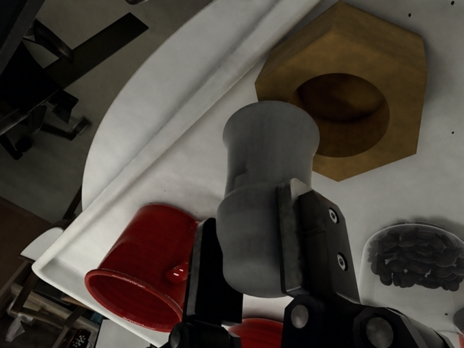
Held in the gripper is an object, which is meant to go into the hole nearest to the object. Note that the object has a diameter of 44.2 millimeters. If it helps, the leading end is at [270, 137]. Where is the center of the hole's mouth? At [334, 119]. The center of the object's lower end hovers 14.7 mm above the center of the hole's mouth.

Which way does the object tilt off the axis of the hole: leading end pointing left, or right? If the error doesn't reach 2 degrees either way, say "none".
left

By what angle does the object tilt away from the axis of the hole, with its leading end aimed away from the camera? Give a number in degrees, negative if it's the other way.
-4

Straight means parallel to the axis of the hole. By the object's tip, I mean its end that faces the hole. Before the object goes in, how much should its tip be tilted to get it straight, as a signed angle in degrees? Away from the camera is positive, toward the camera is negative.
+4°

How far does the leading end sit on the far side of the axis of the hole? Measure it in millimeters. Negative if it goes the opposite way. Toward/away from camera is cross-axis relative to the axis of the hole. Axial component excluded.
8

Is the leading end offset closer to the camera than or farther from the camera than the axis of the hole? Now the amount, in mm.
8 mm farther
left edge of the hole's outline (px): [286, 107]
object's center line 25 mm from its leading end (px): [268, 179]
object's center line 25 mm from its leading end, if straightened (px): [256, 174]
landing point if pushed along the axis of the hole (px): [277, 119]
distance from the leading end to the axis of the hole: 28 mm
